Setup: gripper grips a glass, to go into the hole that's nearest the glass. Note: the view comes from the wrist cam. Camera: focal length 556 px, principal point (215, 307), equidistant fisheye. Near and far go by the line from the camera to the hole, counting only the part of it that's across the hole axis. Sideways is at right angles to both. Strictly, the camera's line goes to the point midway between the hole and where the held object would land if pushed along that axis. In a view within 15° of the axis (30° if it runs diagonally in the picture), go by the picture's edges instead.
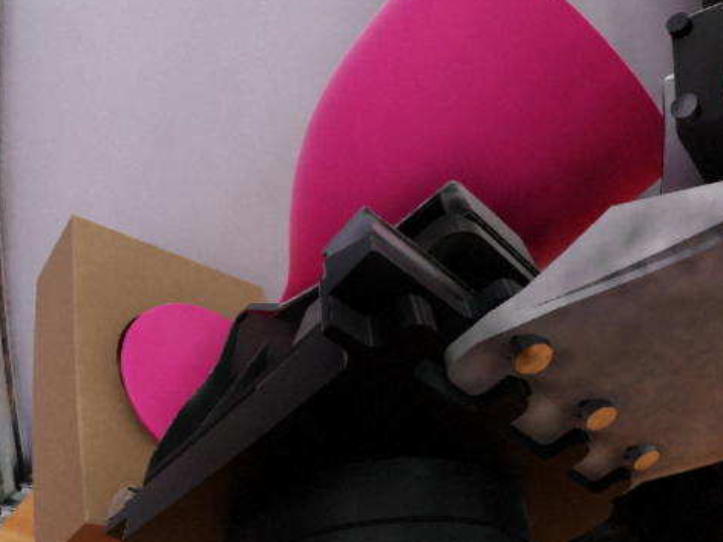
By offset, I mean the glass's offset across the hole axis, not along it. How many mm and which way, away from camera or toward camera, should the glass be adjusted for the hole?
7 mm away from the camera.
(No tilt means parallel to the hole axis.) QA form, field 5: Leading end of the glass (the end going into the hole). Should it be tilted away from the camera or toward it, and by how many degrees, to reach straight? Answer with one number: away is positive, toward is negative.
-6°
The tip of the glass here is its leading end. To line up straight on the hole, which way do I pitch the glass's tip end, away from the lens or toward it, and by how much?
Toward the lens, 6°
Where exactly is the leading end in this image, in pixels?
(211, 387)
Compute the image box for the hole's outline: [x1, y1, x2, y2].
[117, 310, 287, 476]
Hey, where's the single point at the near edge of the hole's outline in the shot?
(158, 438)
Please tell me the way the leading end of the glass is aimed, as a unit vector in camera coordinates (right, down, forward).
[-0.54, 0.59, 0.60]
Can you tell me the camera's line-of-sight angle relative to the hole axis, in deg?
53°
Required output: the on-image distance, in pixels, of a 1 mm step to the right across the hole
2.5
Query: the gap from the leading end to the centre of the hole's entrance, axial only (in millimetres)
6 mm
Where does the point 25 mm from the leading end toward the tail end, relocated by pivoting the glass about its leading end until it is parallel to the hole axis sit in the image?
(250, 346)
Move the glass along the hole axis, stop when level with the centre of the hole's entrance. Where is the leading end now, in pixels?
(202, 396)
